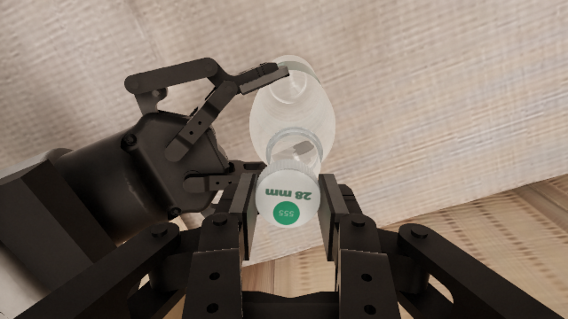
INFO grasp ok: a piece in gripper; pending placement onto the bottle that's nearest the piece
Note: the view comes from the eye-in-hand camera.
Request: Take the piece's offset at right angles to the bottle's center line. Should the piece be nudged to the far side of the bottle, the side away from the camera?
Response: No
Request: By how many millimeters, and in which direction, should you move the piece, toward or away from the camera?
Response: 7.6 mm toward the camera
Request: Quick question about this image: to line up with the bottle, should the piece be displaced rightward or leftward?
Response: It should be displaced rightward.
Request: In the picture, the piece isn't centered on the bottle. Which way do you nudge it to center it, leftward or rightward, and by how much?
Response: Rightward, 4.4 mm
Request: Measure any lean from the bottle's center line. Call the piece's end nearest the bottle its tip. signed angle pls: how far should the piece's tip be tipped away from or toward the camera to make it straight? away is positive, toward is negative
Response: -8°
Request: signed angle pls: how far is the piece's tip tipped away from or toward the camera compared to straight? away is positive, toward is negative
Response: +8°
